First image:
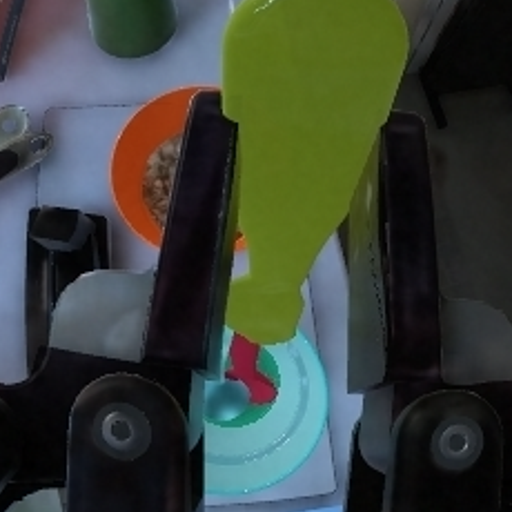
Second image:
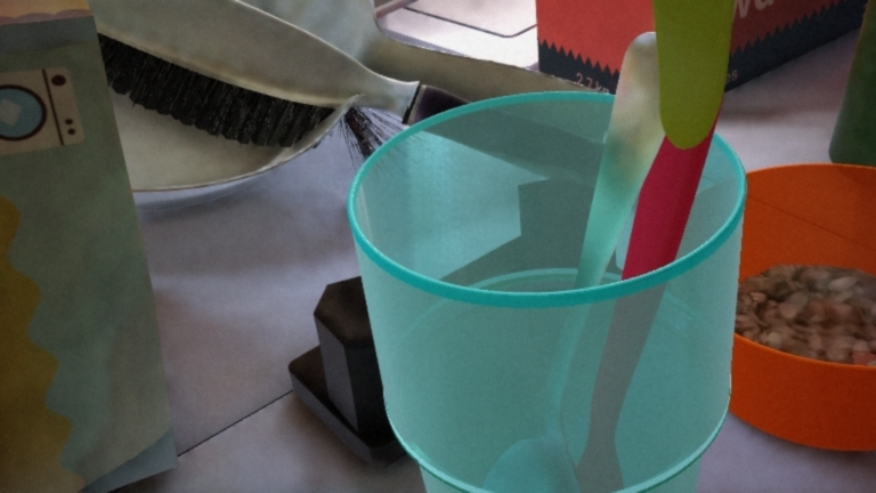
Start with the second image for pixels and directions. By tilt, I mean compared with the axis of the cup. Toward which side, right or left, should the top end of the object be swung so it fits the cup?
left
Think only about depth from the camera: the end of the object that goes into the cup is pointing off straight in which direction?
Toward the camera
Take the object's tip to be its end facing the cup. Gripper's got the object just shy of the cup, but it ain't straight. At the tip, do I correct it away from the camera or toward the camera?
Away
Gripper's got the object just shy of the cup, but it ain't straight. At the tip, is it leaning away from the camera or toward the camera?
Toward
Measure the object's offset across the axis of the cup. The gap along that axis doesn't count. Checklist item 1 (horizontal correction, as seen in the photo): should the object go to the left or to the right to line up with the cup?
Left
